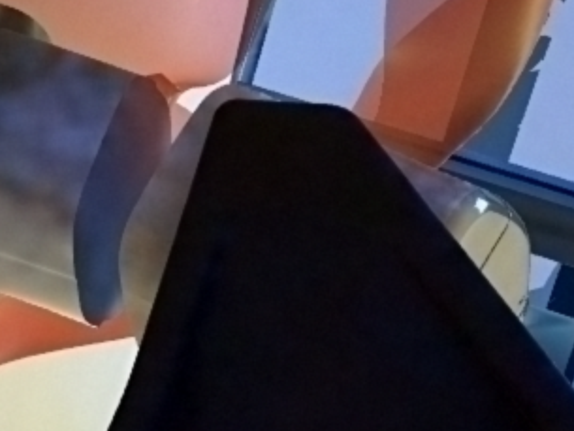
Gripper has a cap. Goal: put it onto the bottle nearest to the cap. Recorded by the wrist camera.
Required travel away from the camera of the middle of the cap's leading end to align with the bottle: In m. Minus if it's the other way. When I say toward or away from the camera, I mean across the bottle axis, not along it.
0.0020
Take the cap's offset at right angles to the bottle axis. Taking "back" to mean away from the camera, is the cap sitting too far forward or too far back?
too far forward
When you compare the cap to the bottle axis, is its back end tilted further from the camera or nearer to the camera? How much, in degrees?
Nearer, 17°
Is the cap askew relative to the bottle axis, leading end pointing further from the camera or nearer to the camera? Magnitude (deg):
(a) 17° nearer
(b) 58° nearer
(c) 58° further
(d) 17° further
d
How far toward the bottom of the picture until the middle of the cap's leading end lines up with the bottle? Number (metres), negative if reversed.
-0.0006
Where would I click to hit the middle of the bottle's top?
x=127, y=209
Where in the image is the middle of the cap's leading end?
x=232, y=250
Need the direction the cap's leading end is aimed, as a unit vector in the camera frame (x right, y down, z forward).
[-0.80, -0.39, 0.46]
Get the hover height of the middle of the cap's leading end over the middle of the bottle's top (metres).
0.0125 m
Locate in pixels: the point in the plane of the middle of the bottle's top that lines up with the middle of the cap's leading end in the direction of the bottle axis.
x=121, y=212
